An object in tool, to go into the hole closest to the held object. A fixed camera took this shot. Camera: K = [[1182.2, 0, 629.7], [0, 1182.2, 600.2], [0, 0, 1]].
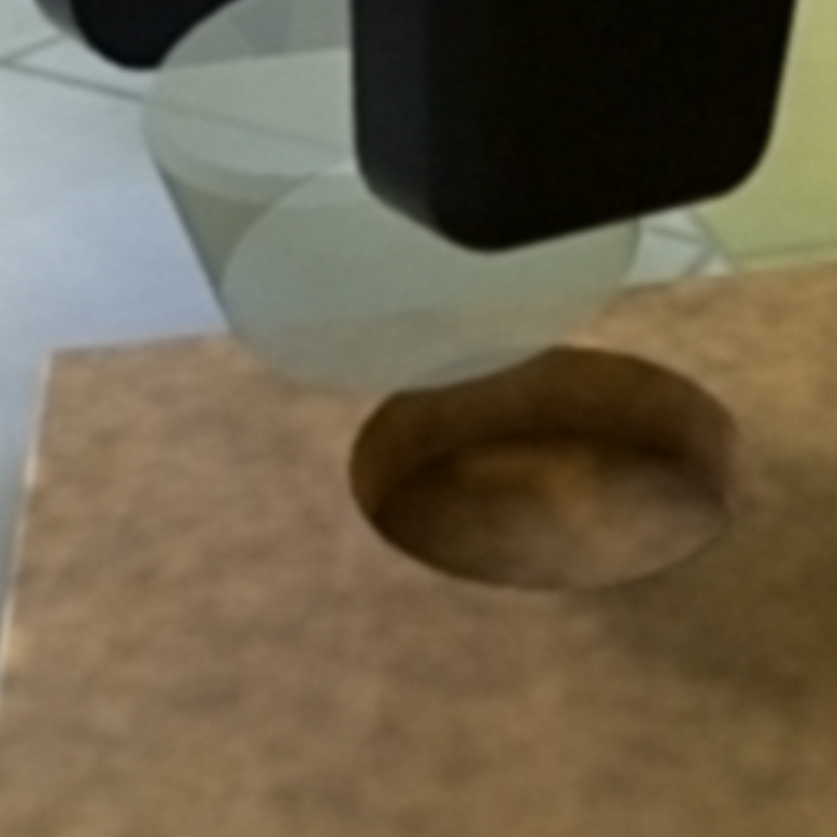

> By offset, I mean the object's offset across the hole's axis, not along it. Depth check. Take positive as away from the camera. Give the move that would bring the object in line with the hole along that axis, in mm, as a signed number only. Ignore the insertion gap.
-4.6
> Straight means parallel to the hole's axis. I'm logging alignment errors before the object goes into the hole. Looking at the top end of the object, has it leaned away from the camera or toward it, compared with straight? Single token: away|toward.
toward
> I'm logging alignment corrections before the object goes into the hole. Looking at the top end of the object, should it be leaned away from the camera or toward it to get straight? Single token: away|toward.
away
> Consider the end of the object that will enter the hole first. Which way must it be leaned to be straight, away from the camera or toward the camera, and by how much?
Toward the camera, 6°
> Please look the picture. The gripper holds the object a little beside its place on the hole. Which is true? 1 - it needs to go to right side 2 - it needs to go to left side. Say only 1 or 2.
1
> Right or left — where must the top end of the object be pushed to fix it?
It must be pushed to the right.
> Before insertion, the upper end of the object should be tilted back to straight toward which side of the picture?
Right
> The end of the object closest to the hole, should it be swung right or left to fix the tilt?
It should be swung left.
